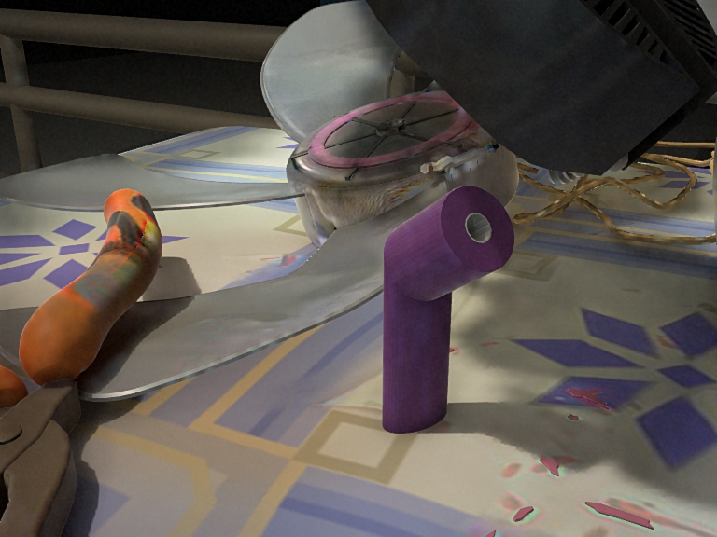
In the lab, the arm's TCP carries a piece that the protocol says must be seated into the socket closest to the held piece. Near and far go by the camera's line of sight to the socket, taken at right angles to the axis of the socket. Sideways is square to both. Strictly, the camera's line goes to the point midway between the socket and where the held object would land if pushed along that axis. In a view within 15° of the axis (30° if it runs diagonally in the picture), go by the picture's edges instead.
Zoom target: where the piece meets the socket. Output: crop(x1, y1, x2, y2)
crop(430, 110, 600, 280)
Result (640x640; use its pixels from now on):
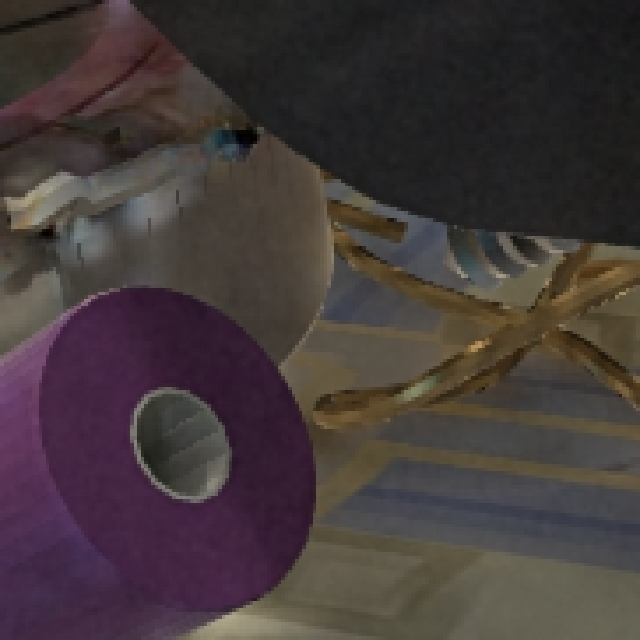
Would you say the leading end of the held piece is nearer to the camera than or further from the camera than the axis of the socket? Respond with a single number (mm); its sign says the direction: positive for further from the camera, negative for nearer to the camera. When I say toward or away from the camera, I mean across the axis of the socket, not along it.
7.6
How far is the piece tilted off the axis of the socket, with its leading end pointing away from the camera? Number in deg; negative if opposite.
-11
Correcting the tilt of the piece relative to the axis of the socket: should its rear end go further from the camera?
no
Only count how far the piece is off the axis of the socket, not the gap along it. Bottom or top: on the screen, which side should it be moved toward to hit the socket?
bottom
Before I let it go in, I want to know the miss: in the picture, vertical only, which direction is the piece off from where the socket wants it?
Up
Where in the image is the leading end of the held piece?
(444, 264)
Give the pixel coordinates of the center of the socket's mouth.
(181, 444)
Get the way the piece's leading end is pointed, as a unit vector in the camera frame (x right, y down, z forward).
[-0.62, 0.31, 0.72]
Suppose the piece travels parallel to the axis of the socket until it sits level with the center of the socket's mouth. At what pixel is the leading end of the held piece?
(256, 374)
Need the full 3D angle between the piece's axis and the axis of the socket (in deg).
11
